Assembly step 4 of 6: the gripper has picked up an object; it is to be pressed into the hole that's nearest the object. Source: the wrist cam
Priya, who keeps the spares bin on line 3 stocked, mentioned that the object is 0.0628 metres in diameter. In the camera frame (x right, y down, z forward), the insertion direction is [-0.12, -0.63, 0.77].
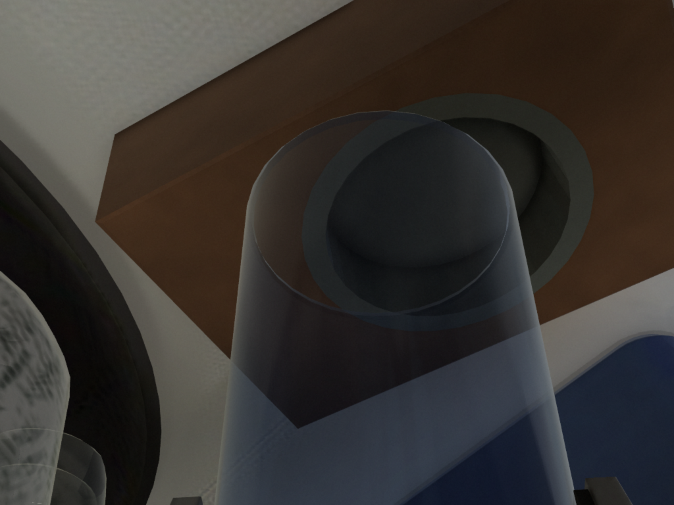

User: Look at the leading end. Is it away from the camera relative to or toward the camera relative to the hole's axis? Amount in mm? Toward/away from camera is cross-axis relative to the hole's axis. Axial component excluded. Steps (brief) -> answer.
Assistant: Leading end at (379, 223), hole at (448, 227)
Gap along the axis ≈ 9.3 mm
Pushed straight in, it lands at (373, 201)
Its miss has a component of 48.7 px toward the camera
Scale that way ≈ 3.08 px/mm
Offset = 48.7 / 3.08 = 15.8 mm
Final answer: Toward, 15.8 mm
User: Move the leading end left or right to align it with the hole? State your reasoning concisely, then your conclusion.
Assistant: Leading end at (379, 223), hole at (448, 227)
Gap along the axis ≈ 9.3 mm
Pushed straight in, it lands at (373, 201)
Its miss has a component of 63.0 px left
Scale that way ≈ 3.97 px/mm
Offset = 63.0 / 3.97 = 15.9 mm
Final answer: Right
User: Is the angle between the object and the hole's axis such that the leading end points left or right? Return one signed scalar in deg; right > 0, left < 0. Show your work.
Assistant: Leading end at (379, 223)
50 mm back along its center line: (387, 391)
If it were straight, that would be at (423, 385)
The difference has a component of 36.3 px left
At about 5.36 px/mm, that's 36.3 / 5.36 = 6.8 mm
Its back end leans asin(6.8 / 50) = 8° that way, so its leading end points right
Final answer: 8
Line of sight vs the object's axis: 39°
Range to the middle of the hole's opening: 19.1 cm
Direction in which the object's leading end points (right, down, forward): [0.01, -0.66, 0.75]
